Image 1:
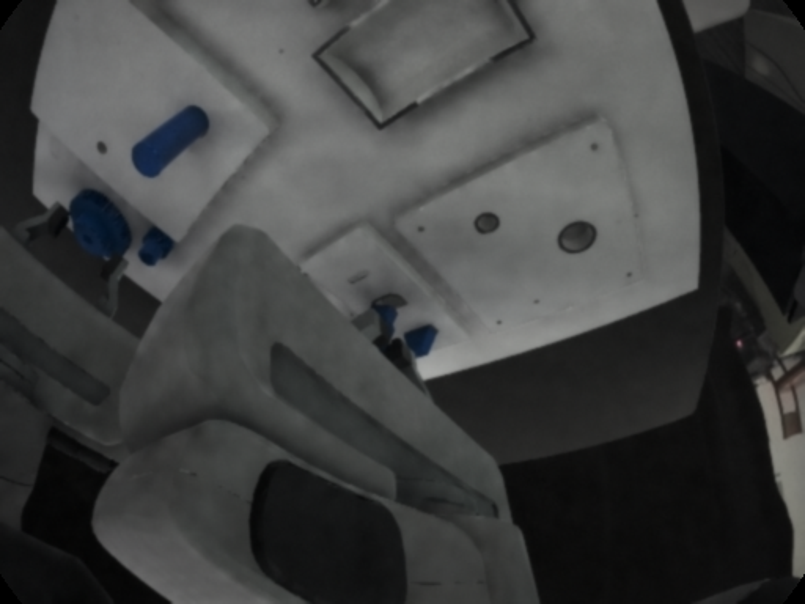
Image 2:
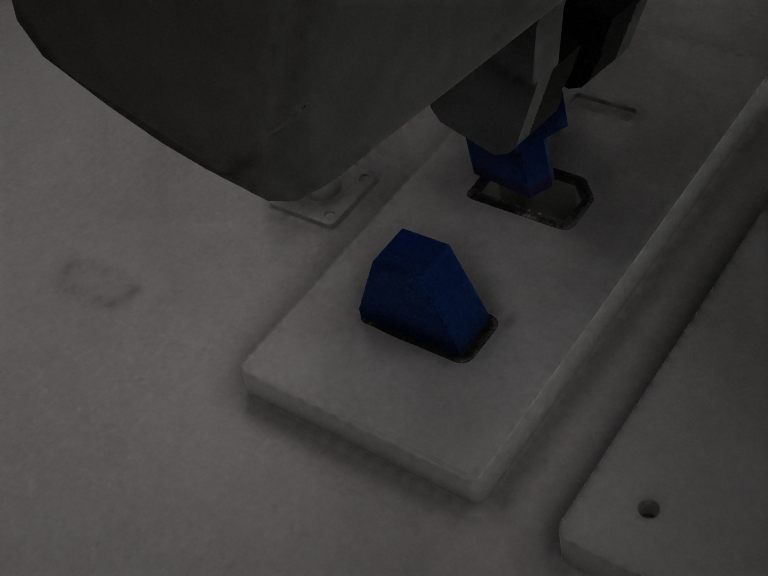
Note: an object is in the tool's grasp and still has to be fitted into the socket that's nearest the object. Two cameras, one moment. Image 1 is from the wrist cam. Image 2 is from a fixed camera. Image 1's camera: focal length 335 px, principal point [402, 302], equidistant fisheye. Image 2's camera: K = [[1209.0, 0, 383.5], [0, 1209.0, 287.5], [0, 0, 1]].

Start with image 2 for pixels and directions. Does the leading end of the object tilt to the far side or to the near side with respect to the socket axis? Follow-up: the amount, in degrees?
14° to the near side
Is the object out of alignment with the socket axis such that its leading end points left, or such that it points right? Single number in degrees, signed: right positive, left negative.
+4
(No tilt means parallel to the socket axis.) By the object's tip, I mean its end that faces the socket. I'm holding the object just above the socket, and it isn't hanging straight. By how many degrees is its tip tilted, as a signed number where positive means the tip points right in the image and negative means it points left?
4°
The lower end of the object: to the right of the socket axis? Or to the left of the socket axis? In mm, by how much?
3 mm left
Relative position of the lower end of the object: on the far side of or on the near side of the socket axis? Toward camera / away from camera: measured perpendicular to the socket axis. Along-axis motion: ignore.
Far side
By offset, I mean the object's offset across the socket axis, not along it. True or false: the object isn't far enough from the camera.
False
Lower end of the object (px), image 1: [383, 308]
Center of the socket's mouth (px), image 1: [387, 303]
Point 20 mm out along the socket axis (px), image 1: [383, 329]
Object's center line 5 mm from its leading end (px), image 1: [380, 314]
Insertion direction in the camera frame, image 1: [0.08, -0.77, 0.64]
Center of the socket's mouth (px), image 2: [534, 190]
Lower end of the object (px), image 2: [517, 177]
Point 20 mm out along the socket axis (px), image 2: [525, 109]
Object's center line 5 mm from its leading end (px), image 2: [512, 154]
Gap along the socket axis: 3 mm
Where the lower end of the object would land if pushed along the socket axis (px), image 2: [518, 186]
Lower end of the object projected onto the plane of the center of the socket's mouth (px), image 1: [384, 305]
